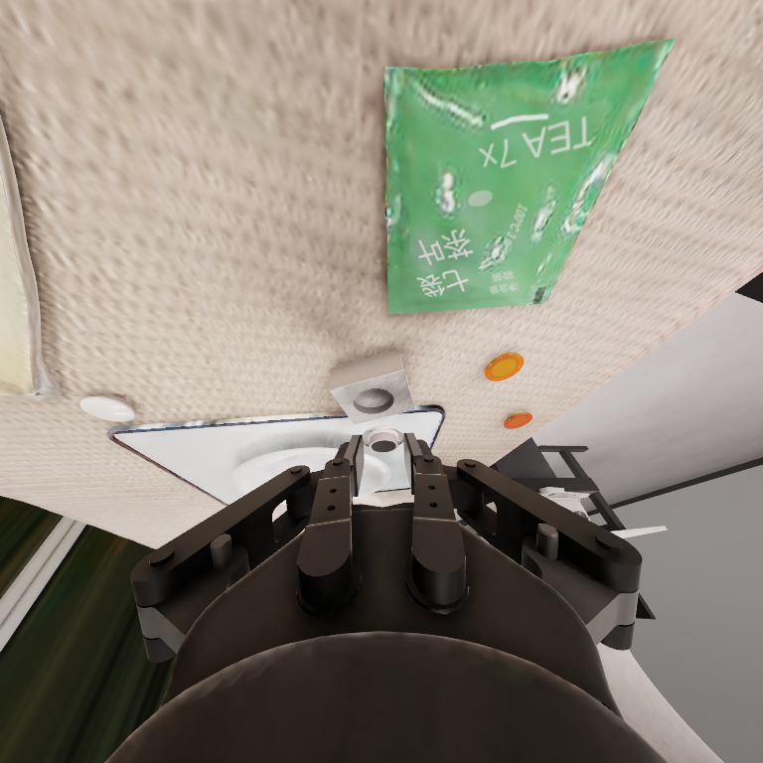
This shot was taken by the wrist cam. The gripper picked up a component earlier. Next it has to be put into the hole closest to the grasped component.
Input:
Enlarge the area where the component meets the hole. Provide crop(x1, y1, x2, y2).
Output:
crop(320, 370, 430, 480)
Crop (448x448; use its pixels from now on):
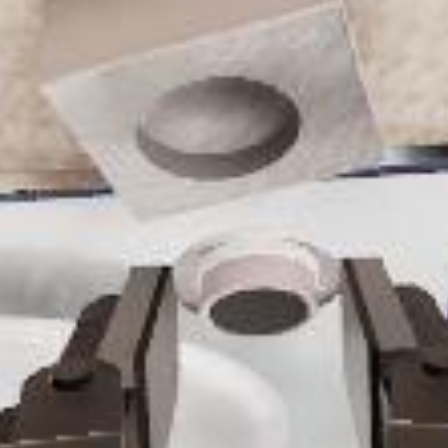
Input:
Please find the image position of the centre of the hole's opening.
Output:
(218, 132)
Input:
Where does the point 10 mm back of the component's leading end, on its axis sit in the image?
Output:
(258, 308)
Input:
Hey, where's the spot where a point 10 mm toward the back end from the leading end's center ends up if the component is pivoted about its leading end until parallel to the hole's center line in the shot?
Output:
(262, 308)
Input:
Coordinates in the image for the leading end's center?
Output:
(256, 254)
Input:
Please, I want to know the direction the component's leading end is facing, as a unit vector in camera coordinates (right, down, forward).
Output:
[-0.04, -0.73, 0.68]
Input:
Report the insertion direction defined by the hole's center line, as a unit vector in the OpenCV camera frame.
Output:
[-0.10, -0.73, 0.68]
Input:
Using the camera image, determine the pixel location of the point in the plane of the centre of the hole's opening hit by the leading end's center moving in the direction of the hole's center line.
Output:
(243, 148)
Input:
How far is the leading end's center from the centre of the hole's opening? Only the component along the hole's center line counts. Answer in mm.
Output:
22.6 mm
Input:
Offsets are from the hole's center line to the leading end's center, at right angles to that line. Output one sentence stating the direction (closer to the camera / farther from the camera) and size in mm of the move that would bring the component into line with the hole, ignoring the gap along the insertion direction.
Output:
Move it 5.7 mm closer to the camera.
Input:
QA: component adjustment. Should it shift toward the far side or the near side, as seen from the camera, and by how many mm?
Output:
Near side, 5.7 mm
